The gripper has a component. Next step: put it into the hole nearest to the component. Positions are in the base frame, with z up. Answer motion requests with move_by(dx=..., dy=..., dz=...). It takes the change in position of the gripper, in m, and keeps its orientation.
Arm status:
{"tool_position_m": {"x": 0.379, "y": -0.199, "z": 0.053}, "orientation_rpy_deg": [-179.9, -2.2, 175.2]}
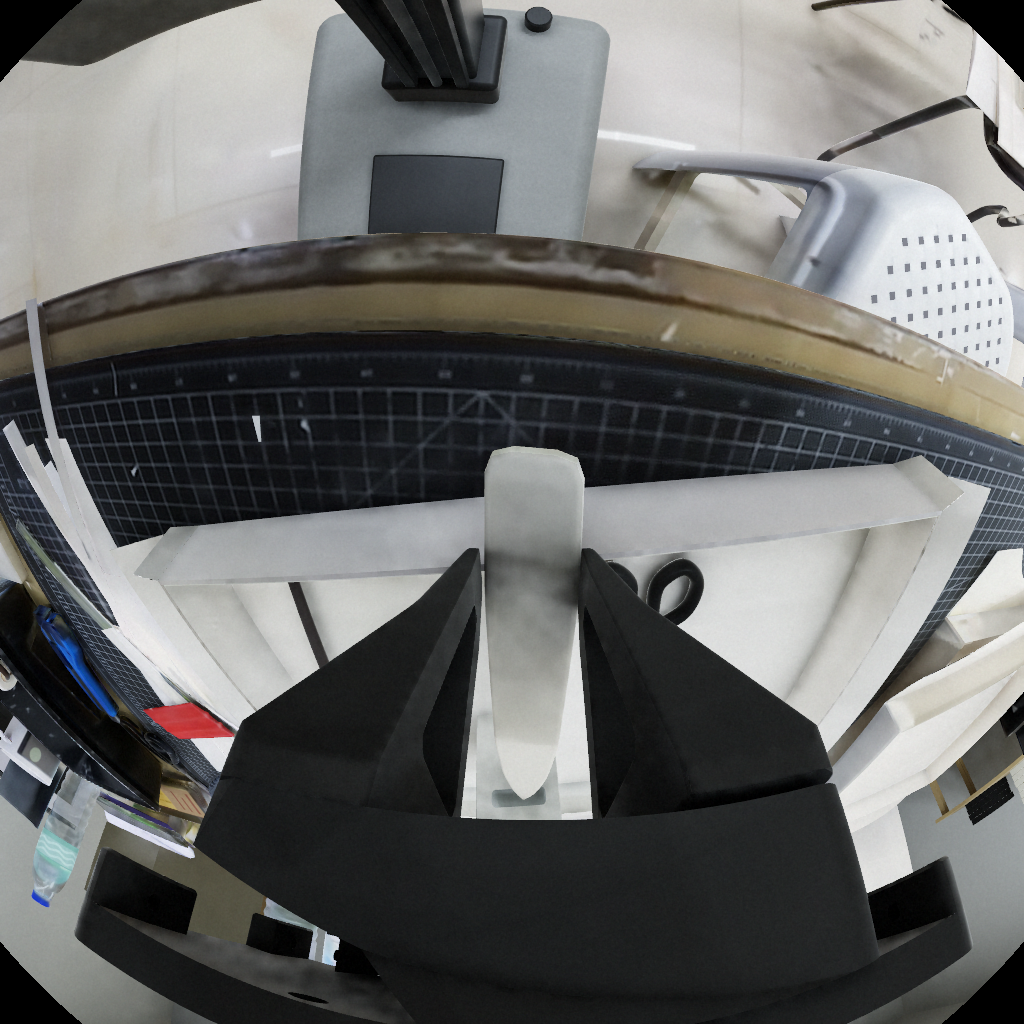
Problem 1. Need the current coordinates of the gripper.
{"x": 0.379, "y": -0.199, "z": 0.053}

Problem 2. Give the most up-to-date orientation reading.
[-179.9, -2.2, 175.2]
